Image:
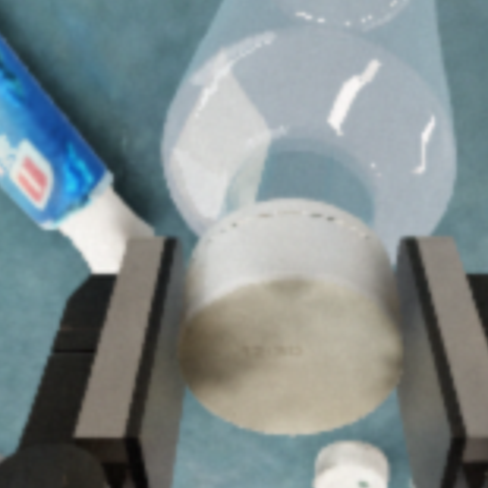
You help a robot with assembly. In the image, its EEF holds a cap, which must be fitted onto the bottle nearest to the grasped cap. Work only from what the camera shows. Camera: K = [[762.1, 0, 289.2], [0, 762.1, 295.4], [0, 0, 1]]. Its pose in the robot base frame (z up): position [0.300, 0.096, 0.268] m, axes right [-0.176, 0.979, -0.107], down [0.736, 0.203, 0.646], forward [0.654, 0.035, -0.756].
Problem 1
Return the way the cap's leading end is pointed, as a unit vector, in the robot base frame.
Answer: [0.01, -0.12, -0.99]
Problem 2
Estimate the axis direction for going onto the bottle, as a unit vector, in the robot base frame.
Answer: [0.00, 0.00, -1.00]
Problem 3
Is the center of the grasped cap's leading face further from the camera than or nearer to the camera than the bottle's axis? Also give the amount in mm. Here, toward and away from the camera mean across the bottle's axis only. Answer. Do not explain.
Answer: 0 mm
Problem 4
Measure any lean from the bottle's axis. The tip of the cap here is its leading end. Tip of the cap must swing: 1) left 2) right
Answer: 2
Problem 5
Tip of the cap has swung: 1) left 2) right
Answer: 1
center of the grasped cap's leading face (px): [289, 283]
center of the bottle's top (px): [292, 260]
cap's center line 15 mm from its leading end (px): [290, 353]
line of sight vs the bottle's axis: 38°
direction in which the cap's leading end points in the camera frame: [-0.01, -0.66, 0.75]
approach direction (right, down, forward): [0.11, -0.65, 0.76]
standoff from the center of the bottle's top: 6 mm
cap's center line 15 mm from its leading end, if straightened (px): [278, 352]
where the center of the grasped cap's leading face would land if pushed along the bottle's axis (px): [293, 259]
